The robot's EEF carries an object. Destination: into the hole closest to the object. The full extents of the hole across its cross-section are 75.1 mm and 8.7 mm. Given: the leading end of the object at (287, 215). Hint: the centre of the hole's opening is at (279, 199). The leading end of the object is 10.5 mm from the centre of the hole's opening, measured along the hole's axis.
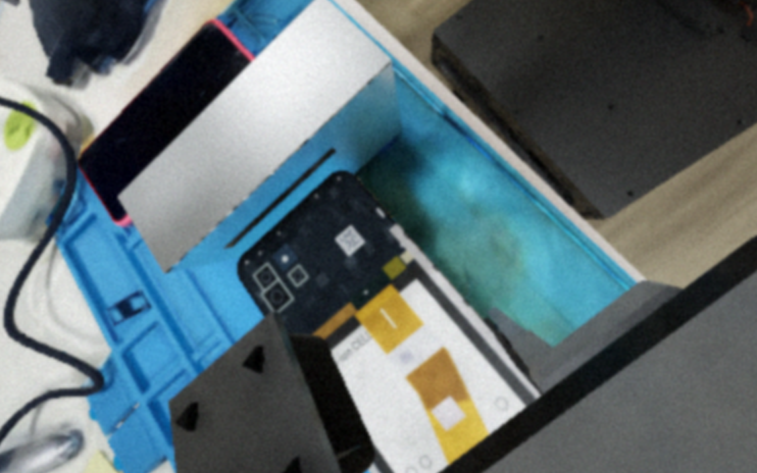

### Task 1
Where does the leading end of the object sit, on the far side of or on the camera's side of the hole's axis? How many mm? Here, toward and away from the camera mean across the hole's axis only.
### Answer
Can't tell exactly from this view: probably between 15.0 mm to the camera's side and 2.0 mm to the camera's side. A closer look or another angle would help.
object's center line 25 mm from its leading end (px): (320, 257)
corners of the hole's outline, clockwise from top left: (222, 248), (332, 147), (336, 150), (232, 247)
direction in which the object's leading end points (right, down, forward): [-0.63, -0.73, 0.25]
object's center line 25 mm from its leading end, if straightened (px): (320, 257)
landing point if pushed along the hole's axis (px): (275, 199)
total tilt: 0 deg
